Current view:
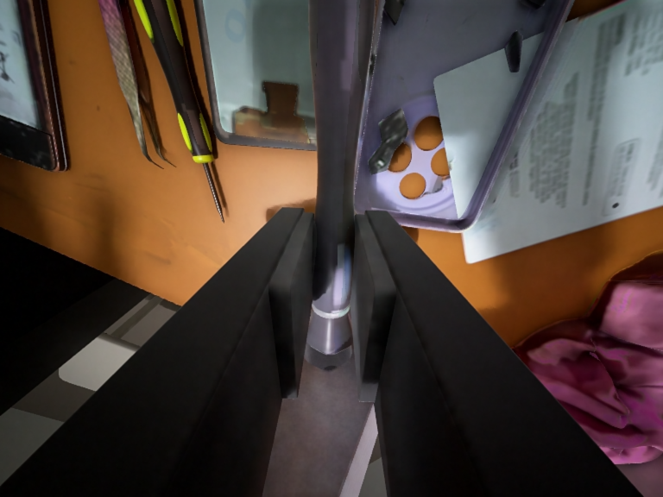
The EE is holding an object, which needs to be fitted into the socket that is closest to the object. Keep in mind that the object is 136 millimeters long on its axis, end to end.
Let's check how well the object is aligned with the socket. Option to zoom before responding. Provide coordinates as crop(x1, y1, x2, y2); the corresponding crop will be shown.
crop(150, 120, 460, 430)
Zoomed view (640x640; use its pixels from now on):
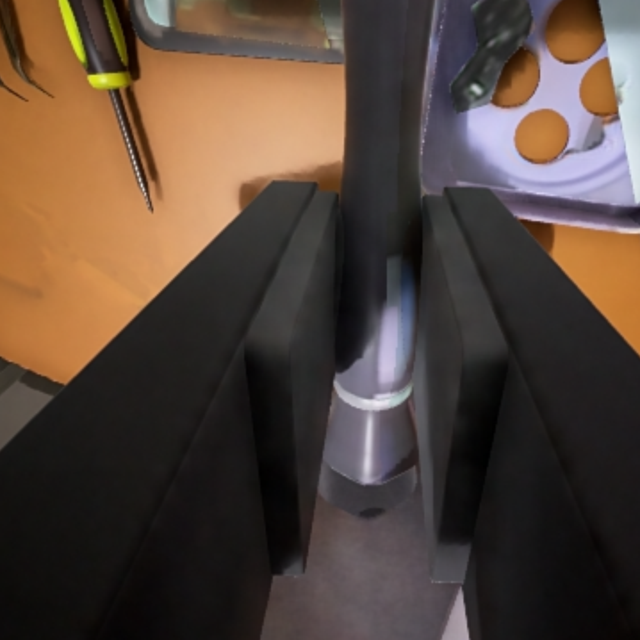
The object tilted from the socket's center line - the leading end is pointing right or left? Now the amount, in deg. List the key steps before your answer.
Leading end at (371, 446)
50 mm back along its center line: (381, 169)
If it were straight, that would be at (349, 169)
The difference has a component of 32.0 px right
At about 7.75 px/mm, that's 32.0 / 7.75 = 4.1 mm
Its back end leans asin(4.1 / 50) = 5° that way, so its leading end points left
Final answer: 5° left
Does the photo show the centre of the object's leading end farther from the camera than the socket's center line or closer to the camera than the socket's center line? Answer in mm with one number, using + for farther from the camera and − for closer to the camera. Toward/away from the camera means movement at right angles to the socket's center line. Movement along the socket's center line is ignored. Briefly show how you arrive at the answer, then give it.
Leading end at (371, 446), socket at (367, 468)
Gap along the axis ≈ 8.3 mm
Pushed straight in, it lands at (373, 478)
Its miss has a component of 10.1 px closer to the camera
Scale that way ≈ 4.56 px/mm
Offset = 10.1 / 4.56 = 2.2 mm
Final answer: -2.2
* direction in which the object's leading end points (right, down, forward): [-0.03, 0.90, 0.44]
